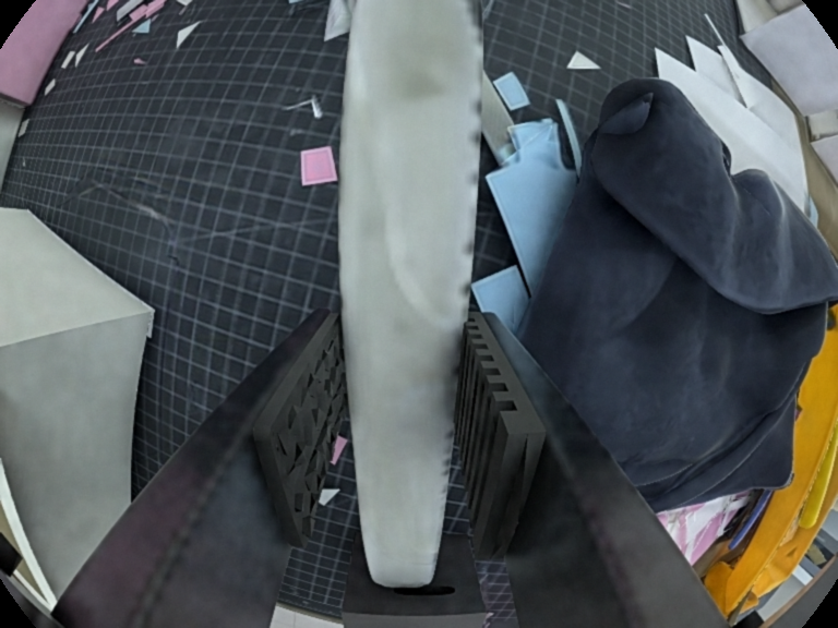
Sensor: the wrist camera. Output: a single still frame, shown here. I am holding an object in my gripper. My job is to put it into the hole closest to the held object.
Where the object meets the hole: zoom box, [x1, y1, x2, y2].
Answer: [330, 398, 560, 628]
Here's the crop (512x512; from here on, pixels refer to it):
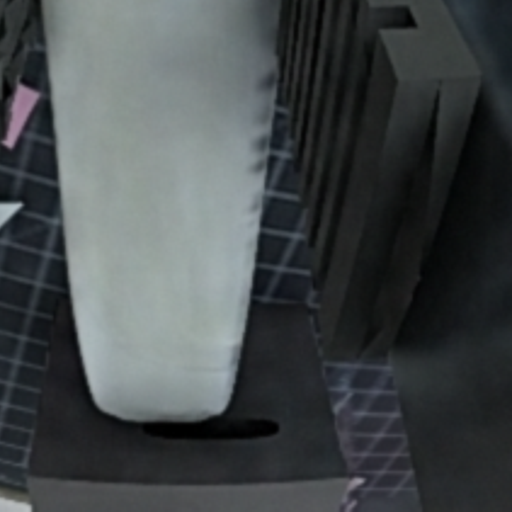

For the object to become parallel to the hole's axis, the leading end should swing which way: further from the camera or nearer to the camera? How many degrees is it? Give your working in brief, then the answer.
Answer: If it were straight, the object would be seen about 37° from end-on
It's seen about 22° from end-on
Its tail end leans 37 - 22 = 15° nearer to the camera, so its leading end points further from the camera
Answer: nearer, 15°
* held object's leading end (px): [161, 418]
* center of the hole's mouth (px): [211, 429]
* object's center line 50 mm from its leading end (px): [162, 289]
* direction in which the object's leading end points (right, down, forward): [-0.04, 0.92, 0.38]
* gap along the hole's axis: 3.5 mm
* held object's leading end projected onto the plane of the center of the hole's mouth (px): [161, 428]
